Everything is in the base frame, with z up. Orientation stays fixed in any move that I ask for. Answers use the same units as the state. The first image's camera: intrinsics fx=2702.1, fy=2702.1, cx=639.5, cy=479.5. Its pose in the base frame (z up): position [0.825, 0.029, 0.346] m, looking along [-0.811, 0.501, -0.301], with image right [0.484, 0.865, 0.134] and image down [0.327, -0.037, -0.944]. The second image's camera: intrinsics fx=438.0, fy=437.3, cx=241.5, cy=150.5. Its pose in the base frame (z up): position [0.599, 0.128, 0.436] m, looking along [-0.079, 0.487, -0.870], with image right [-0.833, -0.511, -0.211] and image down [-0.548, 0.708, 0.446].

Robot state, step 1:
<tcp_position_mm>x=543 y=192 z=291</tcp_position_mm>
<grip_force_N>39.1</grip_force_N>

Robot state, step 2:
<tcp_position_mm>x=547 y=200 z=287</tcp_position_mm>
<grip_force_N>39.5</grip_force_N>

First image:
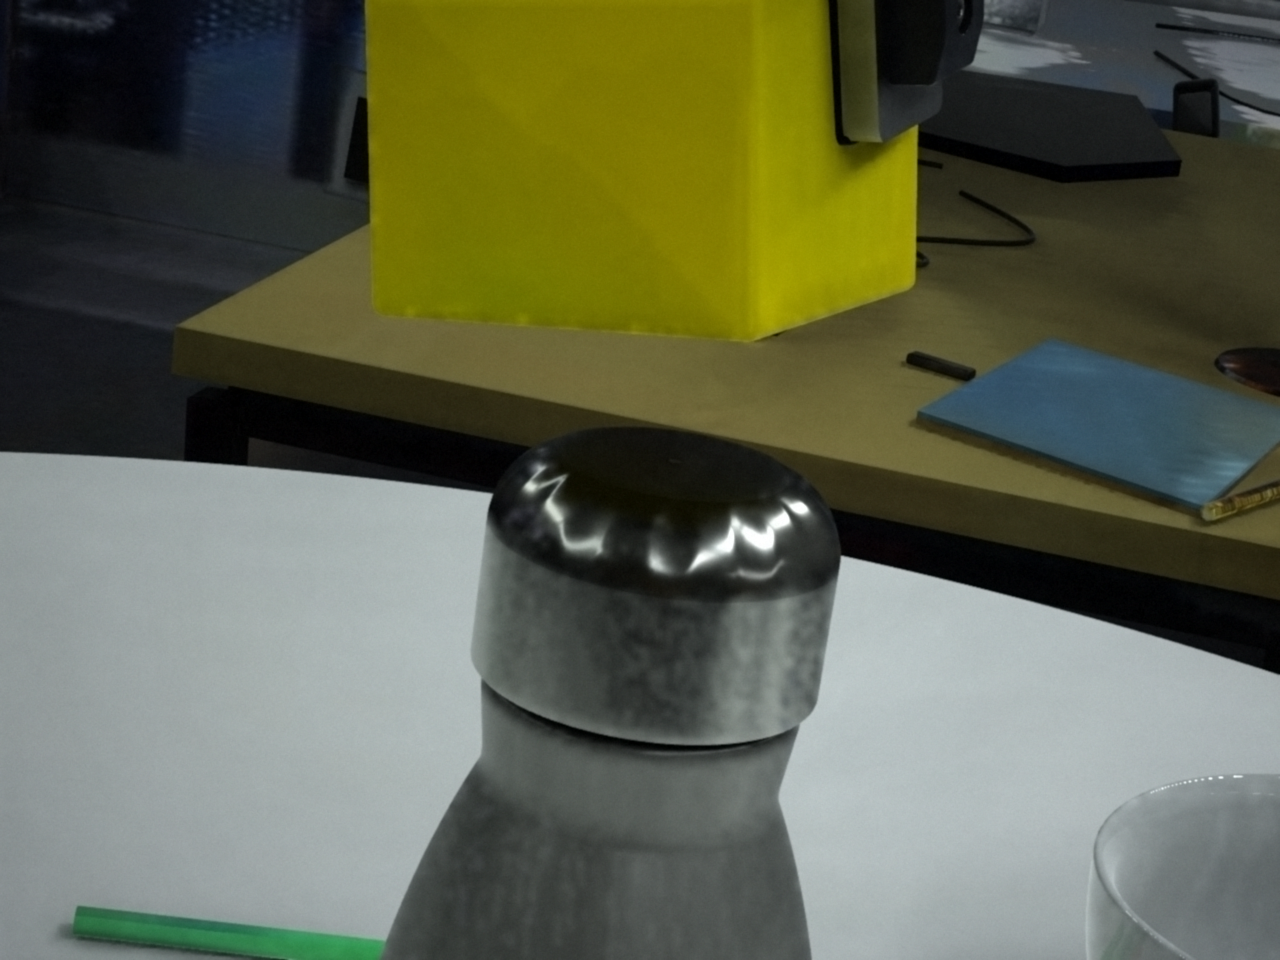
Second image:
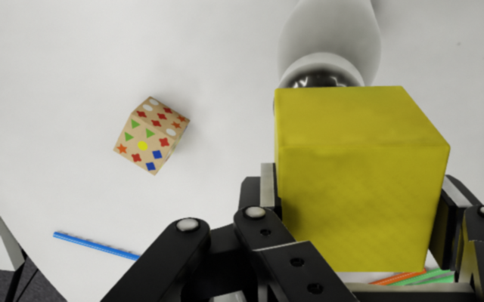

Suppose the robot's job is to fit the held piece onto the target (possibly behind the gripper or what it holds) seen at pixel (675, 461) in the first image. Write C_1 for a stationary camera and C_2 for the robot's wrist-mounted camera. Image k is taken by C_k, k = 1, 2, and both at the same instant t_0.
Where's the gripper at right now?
x=547 y=200 z=287
